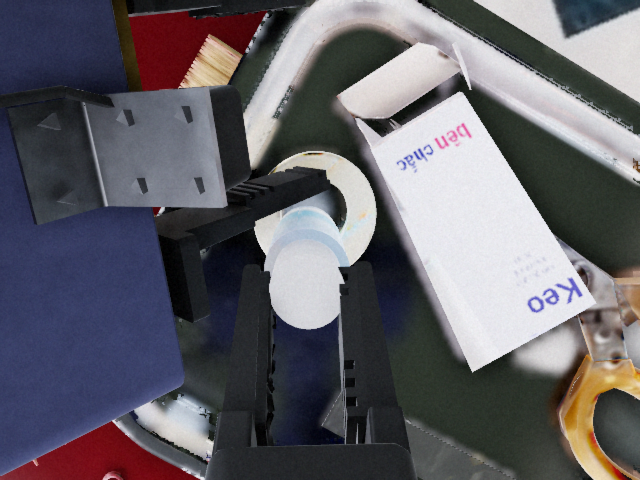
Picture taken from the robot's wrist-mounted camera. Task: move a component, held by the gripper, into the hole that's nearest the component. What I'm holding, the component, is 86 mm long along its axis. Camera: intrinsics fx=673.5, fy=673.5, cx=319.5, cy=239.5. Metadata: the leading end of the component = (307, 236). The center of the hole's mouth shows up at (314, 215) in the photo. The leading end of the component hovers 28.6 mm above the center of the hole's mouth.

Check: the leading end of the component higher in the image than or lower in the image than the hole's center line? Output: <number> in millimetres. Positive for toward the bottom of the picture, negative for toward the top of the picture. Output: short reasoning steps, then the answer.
Leading end at (307, 236), hole at (314, 215)
Gap along the axis ≈ 28.6 mm
Pushed straight in, it lands at (306, 226)
Its miss has a component of 10.7 px toward the bottom of the picture
Scale that way ≈ 2.6 px/mm
Offset = 10.7 / 2.6 = 4.1 mm
Answer: +4.1
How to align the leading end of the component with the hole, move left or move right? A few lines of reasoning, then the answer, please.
Leading end at (307, 236), hole at (314, 215)
Gap along the axis ≈ 28.6 mm
Pushed straight in, it lands at (306, 226)
Its miss has a component of 8.1 px left
Scale that way ≈ 2.61 px/mm
Offset = 8.1 / 2.61 = 3.1 mm
Answer: Right
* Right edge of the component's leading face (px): (338, 236)
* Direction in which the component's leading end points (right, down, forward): [-0.02, -0.14, 0.99]
